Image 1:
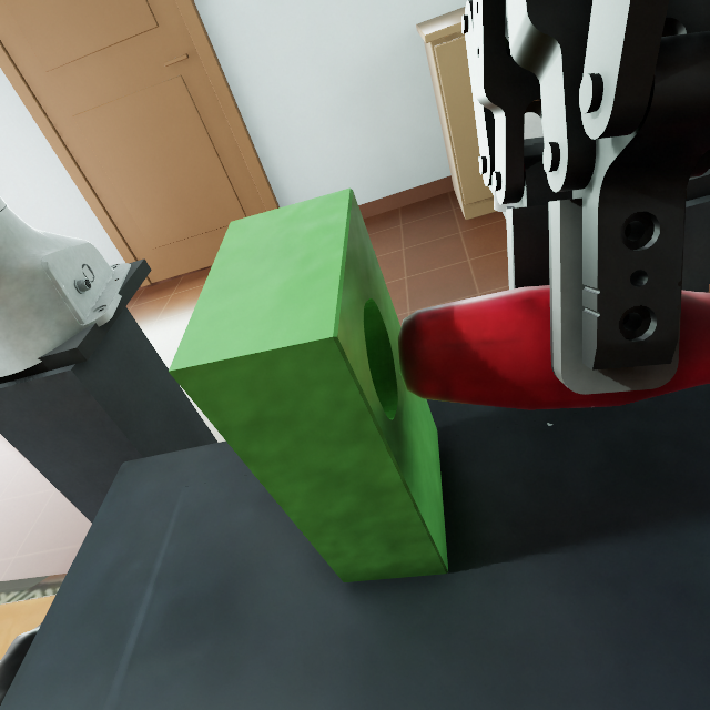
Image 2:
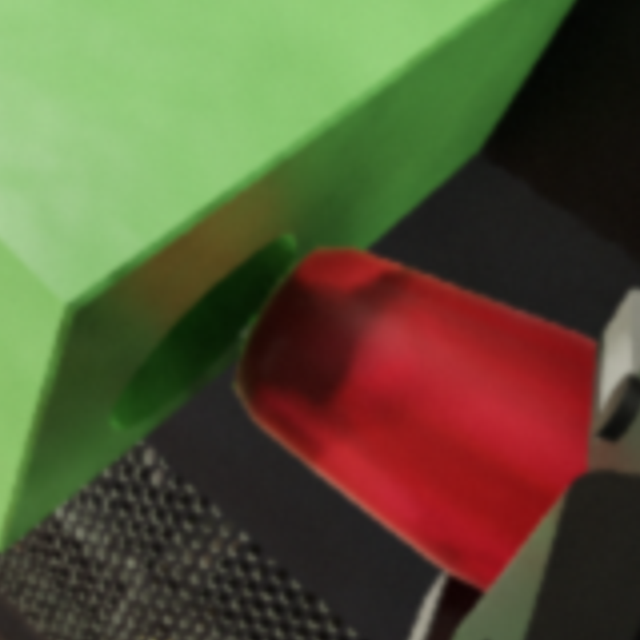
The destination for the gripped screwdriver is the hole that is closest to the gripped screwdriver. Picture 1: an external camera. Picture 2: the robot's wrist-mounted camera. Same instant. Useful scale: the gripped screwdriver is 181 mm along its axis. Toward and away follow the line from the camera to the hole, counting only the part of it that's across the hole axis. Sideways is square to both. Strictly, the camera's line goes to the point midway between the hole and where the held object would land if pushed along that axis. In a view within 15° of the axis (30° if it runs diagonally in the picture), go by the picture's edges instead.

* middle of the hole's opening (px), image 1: (382, 358)
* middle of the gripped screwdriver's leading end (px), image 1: (398, 355)
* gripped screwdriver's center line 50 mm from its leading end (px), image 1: (614, 342)
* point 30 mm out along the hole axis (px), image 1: (516, 332)
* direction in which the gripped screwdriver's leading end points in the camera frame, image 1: [-1.00, 0.06, 0.07]
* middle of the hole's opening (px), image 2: (206, 335)
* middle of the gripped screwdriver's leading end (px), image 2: (263, 310)
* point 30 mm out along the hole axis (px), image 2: (418, 526)
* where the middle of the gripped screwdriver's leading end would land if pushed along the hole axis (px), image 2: (243, 292)
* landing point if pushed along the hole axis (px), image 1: (387, 357)

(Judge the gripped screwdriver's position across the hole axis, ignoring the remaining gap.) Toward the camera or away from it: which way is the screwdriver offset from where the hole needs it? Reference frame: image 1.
Away

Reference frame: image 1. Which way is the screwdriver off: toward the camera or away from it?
Away from the camera, 6.1 mm.

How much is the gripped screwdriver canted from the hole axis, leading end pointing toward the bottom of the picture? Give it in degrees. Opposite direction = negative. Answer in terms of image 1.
-7.7

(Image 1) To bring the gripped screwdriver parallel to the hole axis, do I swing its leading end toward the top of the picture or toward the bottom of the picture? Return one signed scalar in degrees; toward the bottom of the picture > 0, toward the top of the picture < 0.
7.7

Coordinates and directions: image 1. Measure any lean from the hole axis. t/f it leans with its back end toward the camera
false

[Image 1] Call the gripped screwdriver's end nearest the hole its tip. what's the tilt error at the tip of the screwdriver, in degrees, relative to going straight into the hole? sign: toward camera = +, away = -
+10.5°

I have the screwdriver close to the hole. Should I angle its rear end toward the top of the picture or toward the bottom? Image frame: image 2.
Bottom

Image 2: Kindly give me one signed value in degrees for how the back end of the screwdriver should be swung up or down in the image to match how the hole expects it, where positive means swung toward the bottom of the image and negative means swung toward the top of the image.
+11.8°
